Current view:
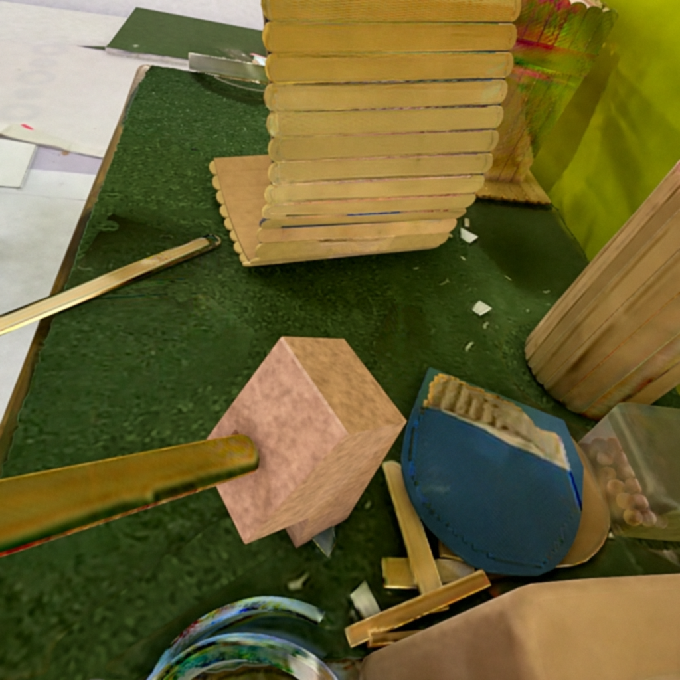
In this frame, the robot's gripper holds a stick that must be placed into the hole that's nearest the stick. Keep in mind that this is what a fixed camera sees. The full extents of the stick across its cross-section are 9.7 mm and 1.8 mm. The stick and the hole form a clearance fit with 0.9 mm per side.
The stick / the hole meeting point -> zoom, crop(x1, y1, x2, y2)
crop(100, 360, 360, 620)
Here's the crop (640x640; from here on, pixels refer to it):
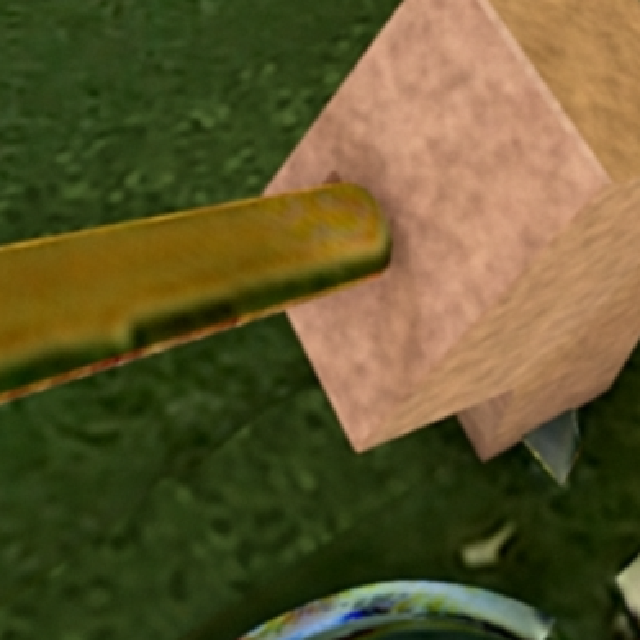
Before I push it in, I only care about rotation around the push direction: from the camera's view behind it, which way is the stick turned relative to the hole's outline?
Clockwise
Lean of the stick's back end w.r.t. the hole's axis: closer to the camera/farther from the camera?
Closer
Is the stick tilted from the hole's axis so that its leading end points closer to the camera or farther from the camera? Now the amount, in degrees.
13 degrees farther
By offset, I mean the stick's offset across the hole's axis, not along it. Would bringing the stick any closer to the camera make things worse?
Yes
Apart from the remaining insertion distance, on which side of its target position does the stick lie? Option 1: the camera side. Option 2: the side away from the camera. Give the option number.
1
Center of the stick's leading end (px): [383, 224]
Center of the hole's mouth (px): [350, 220]
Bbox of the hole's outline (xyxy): [321, 171, 380, 271]
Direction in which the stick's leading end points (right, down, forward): [0.42, 0.06, 0.90]
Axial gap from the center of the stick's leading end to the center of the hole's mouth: 2.7 mm
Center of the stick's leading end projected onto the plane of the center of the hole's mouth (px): [403, 219]
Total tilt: 14 degrees
